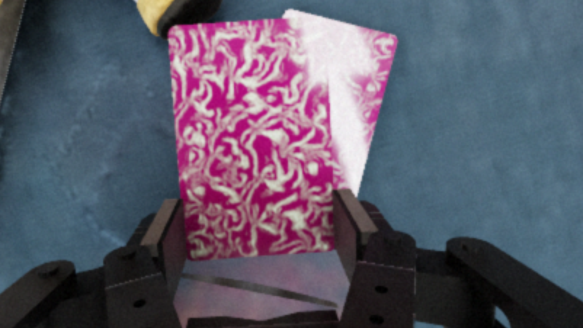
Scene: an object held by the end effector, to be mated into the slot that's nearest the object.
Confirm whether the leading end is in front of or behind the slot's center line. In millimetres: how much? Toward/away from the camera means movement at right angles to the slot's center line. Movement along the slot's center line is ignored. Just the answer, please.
behind, 0.8 mm
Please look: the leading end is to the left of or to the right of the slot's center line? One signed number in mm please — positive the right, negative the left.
-0.4
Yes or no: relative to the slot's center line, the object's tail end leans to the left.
yes
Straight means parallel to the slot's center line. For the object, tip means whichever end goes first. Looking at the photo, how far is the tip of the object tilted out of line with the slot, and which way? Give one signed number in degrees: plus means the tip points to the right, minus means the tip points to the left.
15°
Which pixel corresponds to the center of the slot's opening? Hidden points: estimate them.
[255, 287]
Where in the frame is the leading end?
[261, 256]
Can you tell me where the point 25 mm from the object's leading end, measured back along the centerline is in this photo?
[257, 191]
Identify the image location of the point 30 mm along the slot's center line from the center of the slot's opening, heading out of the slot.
[272, 211]
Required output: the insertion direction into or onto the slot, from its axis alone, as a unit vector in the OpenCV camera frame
[-0.20, 0.98, 0.08]
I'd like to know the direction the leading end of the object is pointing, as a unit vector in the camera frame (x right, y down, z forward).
[0.06, 0.99, 0.08]
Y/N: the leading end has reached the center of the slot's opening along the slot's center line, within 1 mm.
no
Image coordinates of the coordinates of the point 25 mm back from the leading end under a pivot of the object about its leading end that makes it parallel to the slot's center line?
[275, 192]
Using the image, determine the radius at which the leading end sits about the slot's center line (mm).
0.9 mm
